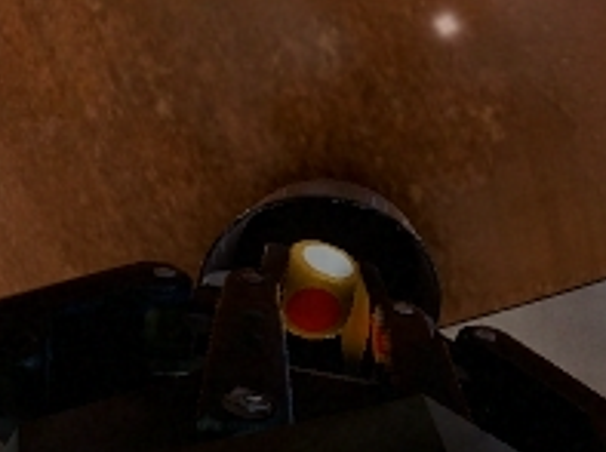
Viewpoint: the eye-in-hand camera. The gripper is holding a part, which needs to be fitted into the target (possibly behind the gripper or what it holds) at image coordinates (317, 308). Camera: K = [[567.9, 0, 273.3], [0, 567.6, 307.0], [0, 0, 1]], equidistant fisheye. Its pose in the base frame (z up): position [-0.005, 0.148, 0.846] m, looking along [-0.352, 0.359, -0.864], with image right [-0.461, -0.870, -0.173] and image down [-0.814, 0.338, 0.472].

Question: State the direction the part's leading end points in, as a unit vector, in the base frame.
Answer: [0.12, 0.01, -0.99]
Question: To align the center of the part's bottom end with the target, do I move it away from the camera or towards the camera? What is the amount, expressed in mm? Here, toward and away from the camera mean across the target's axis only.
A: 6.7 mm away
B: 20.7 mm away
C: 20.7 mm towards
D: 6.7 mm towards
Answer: B
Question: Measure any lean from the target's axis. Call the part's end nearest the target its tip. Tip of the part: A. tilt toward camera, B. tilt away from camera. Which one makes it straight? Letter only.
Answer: B
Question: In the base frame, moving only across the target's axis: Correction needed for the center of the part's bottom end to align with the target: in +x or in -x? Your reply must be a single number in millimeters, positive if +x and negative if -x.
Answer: -18.1
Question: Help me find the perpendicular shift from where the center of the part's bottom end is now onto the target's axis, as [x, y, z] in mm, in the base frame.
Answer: [-18.1, 10.4, 0.0]
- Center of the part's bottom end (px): (316, 270)
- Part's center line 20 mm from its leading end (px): (314, 307)
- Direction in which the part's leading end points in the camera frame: [0.10, -0.56, 0.82]
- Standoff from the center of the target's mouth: 14.2 mm
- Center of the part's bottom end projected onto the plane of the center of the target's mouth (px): (321, 252)
